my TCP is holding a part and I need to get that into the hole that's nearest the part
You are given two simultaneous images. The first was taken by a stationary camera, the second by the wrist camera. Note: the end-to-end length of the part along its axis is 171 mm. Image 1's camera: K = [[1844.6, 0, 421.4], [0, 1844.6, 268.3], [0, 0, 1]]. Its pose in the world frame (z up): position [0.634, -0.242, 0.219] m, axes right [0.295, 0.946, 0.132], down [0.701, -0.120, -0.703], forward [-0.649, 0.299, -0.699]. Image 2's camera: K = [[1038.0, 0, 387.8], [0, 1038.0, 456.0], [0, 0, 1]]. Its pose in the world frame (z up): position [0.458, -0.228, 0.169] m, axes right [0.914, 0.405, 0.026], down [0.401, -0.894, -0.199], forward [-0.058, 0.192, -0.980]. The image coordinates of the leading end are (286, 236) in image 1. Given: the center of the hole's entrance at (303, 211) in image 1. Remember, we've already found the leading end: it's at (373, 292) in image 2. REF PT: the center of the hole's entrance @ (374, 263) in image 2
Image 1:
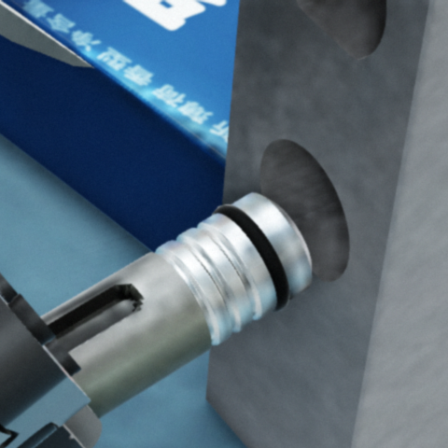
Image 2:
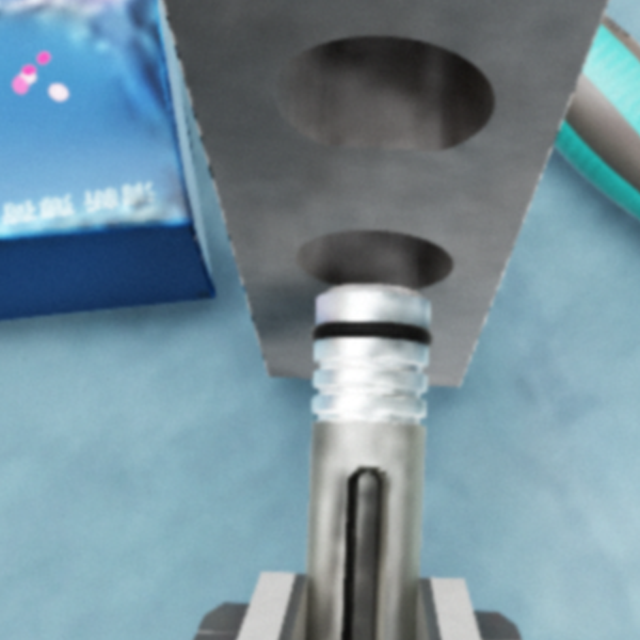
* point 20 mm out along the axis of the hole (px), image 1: (195, 258)
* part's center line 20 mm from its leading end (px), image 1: (179, 301)
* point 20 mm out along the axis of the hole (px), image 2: (368, 392)
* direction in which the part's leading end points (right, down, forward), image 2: [0.04, -1.00, 0.02]
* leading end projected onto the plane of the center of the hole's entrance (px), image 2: (374, 273)
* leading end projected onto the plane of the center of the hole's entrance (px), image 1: (301, 229)
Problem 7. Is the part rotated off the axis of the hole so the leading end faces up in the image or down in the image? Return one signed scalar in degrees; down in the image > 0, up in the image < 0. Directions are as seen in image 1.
-7
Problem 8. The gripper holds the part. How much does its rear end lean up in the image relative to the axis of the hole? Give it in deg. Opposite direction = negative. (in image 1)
-7
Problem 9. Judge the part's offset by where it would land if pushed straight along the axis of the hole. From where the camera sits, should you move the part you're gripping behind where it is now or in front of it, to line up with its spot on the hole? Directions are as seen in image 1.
In front
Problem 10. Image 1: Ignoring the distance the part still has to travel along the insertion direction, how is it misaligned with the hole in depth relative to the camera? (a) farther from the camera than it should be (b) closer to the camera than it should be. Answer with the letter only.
a
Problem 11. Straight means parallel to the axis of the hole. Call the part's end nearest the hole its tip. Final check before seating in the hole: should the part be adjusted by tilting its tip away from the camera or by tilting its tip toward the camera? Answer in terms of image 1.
It should be adjusted by tilting its tip 8° away from the camera.
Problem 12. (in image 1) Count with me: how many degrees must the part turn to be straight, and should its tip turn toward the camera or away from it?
8 degrees, away from the camera.
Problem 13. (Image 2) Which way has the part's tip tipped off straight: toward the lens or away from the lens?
Toward the lens, by 11°.
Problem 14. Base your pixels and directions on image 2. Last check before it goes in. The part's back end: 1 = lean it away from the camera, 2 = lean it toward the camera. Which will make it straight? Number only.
2
